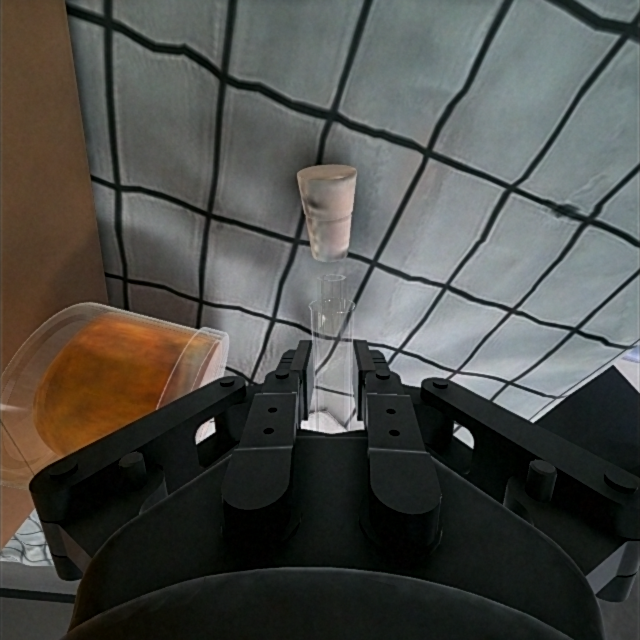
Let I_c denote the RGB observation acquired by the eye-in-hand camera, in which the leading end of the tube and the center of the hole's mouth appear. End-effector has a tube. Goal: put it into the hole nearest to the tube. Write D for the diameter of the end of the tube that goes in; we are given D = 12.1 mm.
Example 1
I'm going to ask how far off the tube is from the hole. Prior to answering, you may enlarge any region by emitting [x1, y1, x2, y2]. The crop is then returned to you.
[240, 230, 420, 410]
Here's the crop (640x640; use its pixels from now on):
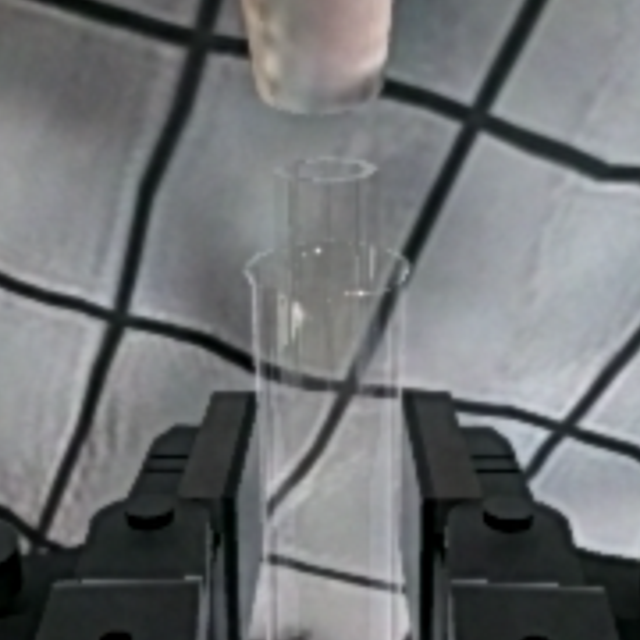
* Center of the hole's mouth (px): (320, 85)
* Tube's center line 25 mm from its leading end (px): (328, 357)
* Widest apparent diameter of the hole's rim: 114 px
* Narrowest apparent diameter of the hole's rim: 51 px
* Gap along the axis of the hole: 11 mm
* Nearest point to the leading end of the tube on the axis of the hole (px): (323, 170)
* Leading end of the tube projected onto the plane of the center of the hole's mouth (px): (322, 85)
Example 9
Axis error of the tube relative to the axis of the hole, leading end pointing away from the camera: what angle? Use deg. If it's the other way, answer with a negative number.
+17.0
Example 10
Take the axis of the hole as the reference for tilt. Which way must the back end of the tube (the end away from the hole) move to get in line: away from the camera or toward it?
Away from the camera
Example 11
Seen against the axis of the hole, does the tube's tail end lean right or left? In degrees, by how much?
1.3° left
